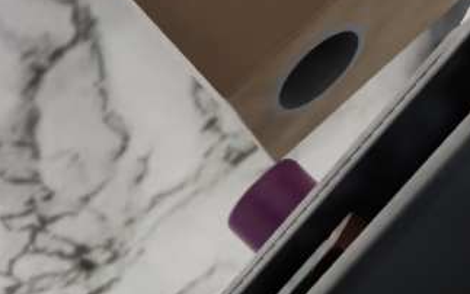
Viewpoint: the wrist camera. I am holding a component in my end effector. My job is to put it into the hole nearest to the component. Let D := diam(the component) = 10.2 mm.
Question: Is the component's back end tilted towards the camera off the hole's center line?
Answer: No
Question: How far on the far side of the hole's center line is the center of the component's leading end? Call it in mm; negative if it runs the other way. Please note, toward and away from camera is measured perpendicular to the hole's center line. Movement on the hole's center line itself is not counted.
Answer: -5.9
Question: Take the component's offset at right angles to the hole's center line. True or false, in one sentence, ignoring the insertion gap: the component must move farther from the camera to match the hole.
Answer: True, it must move farther from the camera.
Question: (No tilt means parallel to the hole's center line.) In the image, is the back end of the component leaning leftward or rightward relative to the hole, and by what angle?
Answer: Rightward, 4°
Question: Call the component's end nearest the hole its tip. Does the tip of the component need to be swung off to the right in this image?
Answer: Yes.
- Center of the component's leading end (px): [255, 189]
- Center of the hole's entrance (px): [319, 70]
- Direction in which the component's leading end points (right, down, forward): [-0.72, -0.68, 0.13]
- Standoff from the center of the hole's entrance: 7.4 mm
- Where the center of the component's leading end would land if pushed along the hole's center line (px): [212, 141]
